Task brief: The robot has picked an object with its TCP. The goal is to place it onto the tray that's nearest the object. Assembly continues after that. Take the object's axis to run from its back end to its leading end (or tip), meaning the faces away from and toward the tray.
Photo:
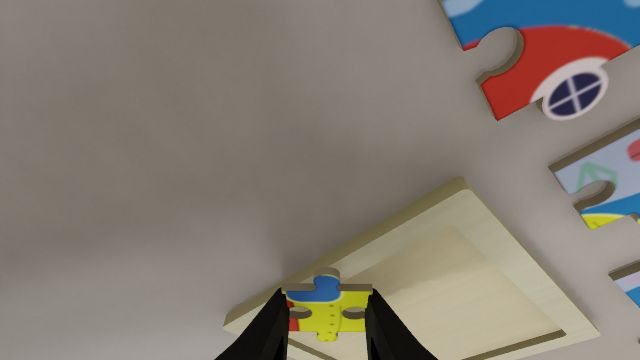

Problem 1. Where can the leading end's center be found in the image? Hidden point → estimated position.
(327, 305)
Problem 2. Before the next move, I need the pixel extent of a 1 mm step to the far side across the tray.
1.2
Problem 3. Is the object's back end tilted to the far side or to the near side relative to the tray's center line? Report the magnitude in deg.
Far side, 1.3°
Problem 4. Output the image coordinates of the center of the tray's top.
(408, 325)
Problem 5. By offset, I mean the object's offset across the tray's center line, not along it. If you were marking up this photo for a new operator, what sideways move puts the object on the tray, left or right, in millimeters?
Right, 29.3 mm
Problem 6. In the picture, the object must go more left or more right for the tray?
More right
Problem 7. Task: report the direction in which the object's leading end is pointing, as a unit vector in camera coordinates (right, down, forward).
[0.02, -0.64, 0.76]
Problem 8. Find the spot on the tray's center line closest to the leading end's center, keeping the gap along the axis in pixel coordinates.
(410, 335)
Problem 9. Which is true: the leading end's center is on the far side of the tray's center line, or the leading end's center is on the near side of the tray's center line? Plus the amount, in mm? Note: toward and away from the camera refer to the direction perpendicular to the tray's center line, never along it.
Near side, 25.6 mm
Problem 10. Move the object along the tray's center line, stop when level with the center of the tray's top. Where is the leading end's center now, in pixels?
(327, 295)
